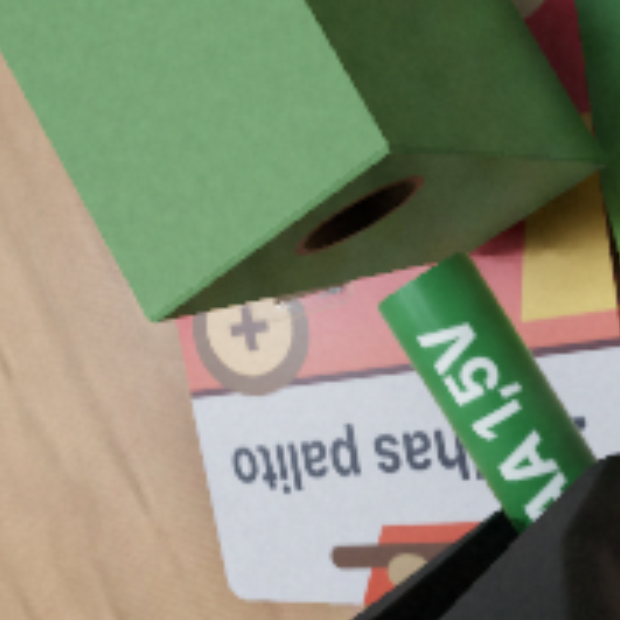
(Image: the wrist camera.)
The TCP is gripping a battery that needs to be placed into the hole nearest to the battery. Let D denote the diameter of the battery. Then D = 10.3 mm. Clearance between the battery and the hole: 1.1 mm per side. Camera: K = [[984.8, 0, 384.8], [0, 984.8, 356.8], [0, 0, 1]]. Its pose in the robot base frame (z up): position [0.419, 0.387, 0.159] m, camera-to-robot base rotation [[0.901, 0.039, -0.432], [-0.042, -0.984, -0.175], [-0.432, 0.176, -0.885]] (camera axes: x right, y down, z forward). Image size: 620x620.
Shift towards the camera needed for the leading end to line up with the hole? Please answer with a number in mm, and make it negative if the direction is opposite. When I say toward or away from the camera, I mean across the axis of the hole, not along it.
0.4
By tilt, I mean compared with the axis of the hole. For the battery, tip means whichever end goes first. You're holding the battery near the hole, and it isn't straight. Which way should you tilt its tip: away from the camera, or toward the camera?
away
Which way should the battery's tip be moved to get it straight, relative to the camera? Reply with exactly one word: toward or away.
away
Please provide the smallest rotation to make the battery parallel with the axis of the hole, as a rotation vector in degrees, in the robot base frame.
[-4, -3, 0]
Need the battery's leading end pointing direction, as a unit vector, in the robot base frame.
[-0.51, 0.86, 0.09]
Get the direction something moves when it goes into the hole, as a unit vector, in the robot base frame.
[-0.51, 0.86, 0.00]
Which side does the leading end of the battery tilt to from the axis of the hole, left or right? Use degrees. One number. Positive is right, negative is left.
-2
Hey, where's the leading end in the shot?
(419, 276)
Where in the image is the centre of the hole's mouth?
(360, 216)
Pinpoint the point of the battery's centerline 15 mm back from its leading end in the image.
(502, 408)
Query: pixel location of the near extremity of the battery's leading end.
(419, 273)
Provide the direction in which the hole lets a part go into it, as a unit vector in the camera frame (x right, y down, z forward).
[-0.49, -0.87, 0.07]
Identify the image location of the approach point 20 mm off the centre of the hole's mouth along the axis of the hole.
(463, 397)
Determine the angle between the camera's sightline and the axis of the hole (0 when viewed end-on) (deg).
78
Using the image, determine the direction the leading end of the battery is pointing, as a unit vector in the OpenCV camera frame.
[-0.53, -0.85, -0.01]
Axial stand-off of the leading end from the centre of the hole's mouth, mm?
7.8 mm
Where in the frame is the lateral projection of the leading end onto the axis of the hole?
(400, 286)
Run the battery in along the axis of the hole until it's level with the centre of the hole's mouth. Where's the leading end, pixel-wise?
(379, 206)
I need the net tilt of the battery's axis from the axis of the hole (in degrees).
5
